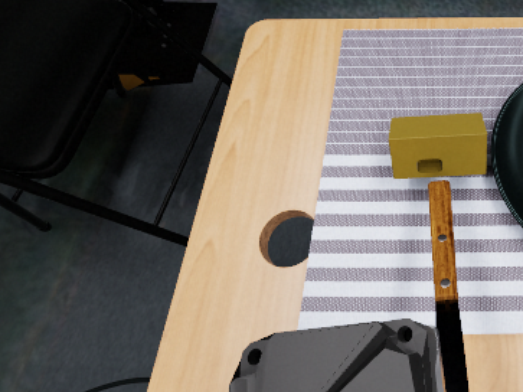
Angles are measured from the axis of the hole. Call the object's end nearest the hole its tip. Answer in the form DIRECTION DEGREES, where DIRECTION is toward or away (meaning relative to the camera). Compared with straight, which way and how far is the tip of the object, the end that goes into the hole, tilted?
toward 7

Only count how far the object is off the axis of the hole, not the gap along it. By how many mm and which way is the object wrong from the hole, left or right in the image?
6.5 mm right

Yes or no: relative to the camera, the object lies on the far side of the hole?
Yes

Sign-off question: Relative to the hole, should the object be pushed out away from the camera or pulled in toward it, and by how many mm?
In toward the camera, 8.6 mm
